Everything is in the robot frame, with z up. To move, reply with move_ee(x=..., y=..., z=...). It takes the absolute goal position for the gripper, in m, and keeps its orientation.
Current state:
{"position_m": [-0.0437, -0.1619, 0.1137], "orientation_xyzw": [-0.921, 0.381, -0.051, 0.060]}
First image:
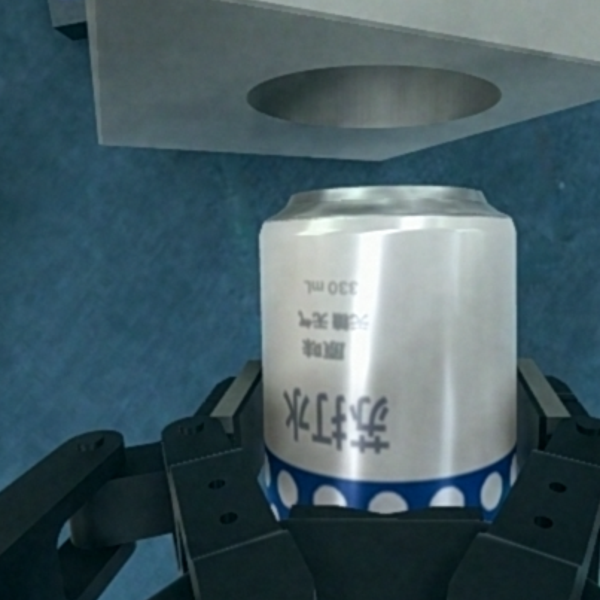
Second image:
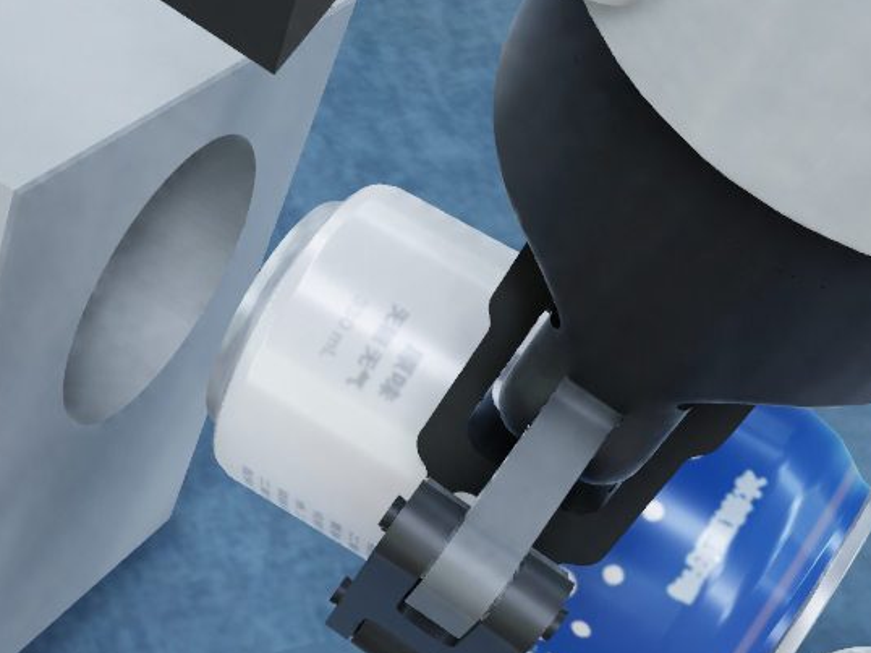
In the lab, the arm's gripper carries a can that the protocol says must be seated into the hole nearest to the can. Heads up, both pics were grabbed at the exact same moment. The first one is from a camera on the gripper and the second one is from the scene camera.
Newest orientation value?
[-0.921, 0.381, -0.051, 0.060]
